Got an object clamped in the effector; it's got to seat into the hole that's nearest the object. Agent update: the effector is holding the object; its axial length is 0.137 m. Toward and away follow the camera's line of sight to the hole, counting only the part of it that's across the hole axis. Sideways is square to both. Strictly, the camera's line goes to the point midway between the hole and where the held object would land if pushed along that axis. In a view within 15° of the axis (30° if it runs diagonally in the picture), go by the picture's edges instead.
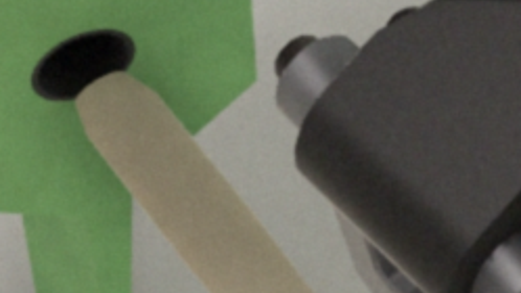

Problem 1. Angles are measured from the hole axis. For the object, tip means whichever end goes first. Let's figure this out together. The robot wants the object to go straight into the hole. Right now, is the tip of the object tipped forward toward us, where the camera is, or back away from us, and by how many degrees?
Forward toward us, 17 degrees.

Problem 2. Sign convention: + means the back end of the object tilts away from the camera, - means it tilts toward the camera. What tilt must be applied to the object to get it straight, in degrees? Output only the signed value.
-17

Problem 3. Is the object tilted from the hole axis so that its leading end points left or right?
left

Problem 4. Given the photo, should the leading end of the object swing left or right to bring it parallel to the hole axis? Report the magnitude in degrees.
right, 2°

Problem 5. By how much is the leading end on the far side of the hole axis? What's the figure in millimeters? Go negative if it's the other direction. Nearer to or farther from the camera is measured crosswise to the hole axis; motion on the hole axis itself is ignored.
0.5

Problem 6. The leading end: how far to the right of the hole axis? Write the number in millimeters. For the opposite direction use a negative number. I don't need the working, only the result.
0.1
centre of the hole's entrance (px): (83, 65)
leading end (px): (97, 83)
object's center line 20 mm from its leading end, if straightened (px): (161, 173)
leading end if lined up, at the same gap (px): (95, 82)
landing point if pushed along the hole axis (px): (85, 67)
